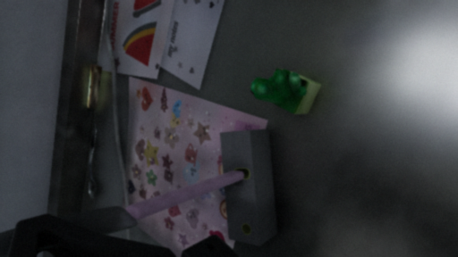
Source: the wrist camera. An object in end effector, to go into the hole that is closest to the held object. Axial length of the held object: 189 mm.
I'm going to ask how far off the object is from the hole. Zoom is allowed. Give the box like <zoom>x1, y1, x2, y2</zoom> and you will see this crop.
<zoom>160, 110, 260, 210</zoom>
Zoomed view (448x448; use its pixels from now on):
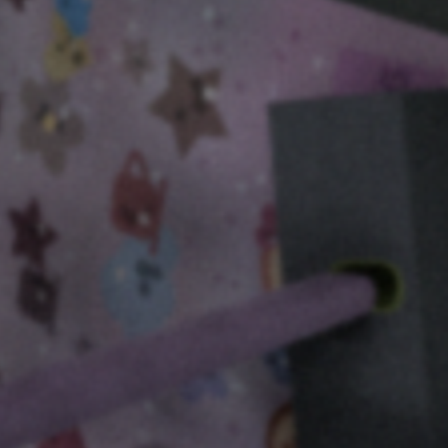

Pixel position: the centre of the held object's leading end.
[352, 290]

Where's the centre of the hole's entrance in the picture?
[364, 285]

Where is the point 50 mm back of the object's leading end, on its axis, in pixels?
[174, 352]

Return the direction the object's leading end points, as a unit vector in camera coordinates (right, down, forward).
[0.63, -0.09, 0.77]

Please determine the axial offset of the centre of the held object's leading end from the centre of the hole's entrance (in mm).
1.9 mm

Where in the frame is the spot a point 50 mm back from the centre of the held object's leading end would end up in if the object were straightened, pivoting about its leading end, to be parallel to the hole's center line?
[180, 341]

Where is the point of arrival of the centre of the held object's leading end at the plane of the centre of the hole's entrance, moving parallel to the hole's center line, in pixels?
[357, 288]

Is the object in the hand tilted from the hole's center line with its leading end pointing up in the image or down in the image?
up

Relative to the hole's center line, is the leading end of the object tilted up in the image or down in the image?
up
